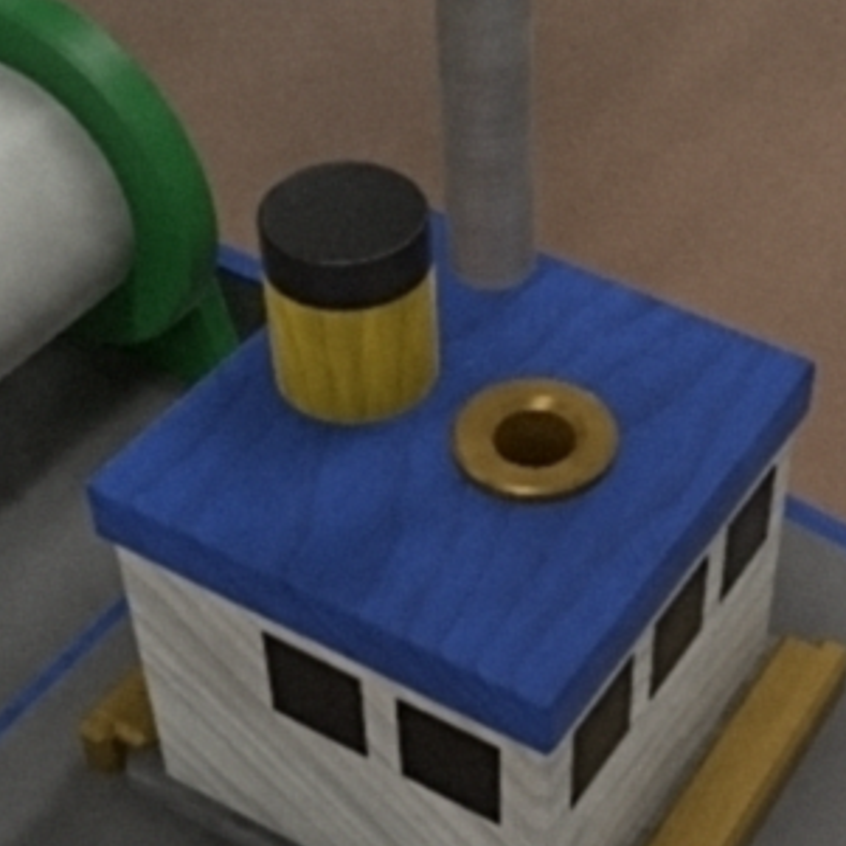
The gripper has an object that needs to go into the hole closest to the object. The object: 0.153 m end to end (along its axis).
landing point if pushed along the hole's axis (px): (495, 450)
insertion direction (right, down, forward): [-0.07, 0.72, 0.69]

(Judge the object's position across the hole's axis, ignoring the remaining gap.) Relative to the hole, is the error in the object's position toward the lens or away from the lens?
Toward the lens

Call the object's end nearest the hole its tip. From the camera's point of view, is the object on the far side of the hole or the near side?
The near side
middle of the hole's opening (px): (534, 431)
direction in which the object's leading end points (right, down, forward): [-0.05, 0.72, 0.69]
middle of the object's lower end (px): (492, 277)
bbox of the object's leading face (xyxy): [452, 252, 532, 303]
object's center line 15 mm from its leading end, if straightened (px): (490, 142)

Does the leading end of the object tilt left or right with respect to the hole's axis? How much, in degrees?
1° right
